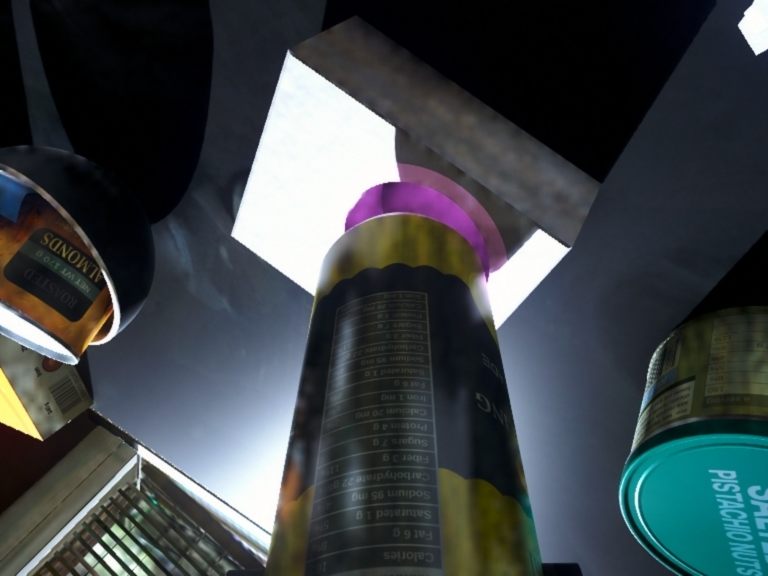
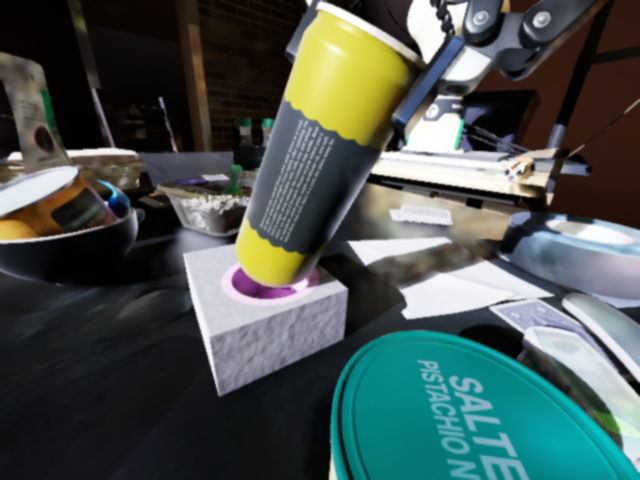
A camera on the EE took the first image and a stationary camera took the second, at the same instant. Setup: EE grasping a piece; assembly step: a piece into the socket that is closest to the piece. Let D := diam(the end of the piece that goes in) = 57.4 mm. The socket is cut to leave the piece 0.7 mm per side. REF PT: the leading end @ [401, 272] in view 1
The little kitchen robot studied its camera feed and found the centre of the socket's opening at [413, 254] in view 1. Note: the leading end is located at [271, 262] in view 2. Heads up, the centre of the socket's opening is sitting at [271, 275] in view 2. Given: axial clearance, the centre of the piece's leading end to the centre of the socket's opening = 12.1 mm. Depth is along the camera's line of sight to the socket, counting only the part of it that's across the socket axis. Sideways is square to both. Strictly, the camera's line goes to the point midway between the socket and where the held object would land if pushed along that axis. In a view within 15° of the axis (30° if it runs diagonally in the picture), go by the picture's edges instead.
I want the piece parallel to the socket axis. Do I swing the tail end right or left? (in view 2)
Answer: Left
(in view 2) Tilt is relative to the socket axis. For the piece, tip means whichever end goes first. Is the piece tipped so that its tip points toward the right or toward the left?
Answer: Its tip points toward the left.
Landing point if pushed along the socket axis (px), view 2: [272, 276]
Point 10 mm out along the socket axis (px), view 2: [271, 264]
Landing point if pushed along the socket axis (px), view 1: [415, 255]
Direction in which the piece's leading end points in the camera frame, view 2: [-0.42, 0.73, 0.54]
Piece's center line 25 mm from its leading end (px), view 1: [401, 316]
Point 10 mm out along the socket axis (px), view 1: [401, 268]
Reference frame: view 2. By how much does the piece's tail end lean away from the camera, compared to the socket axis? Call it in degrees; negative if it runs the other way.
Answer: -17
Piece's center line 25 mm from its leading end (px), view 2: [283, 237]
